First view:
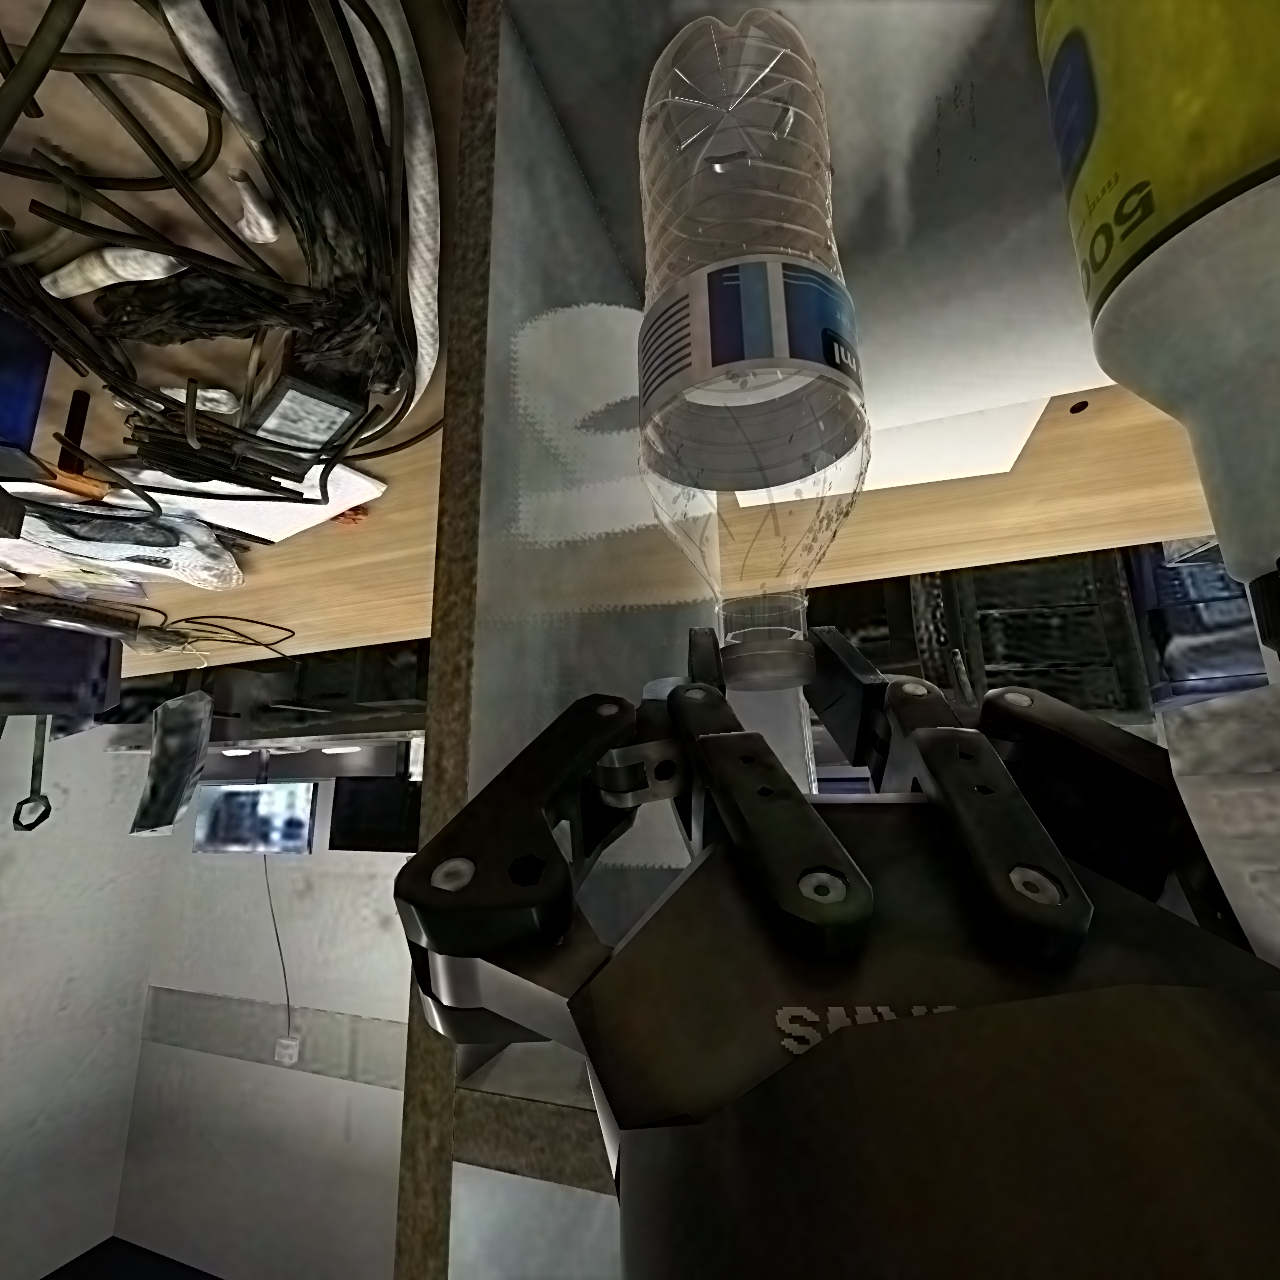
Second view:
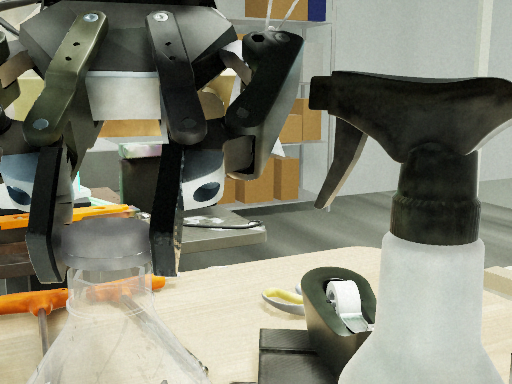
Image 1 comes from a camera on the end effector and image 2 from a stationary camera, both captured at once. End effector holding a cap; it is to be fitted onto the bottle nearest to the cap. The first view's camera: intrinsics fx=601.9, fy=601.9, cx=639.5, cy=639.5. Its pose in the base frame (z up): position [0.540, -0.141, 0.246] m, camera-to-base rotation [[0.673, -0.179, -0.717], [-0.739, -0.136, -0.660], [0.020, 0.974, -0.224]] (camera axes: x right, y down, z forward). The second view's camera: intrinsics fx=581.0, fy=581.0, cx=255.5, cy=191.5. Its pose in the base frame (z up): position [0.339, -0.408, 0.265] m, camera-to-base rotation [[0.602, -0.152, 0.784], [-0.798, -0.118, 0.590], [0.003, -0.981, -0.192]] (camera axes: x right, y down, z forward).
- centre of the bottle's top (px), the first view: (762, 635)
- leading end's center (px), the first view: (763, 650)
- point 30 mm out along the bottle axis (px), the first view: (769, 745)
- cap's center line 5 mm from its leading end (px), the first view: (765, 668)
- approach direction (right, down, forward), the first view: [-0.02, -0.97, 0.22]
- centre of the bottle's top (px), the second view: (109, 273)
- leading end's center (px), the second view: (109, 257)
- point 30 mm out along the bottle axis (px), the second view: (105, 172)
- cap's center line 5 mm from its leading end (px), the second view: (108, 241)
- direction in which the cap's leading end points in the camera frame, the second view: [-0.01, 0.98, 0.18]
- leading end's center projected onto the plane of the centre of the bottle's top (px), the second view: (109, 271)
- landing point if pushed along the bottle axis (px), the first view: (762, 634)

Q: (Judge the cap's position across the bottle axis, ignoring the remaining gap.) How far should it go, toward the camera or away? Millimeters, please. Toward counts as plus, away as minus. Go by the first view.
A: -2 mm

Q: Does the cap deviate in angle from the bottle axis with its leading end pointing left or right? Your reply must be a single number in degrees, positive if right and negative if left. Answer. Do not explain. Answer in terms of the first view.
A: -0.9

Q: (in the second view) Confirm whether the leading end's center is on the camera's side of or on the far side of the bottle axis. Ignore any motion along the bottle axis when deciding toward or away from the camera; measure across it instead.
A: far side

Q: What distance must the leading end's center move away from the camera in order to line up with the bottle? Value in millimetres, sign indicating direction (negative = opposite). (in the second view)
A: -2
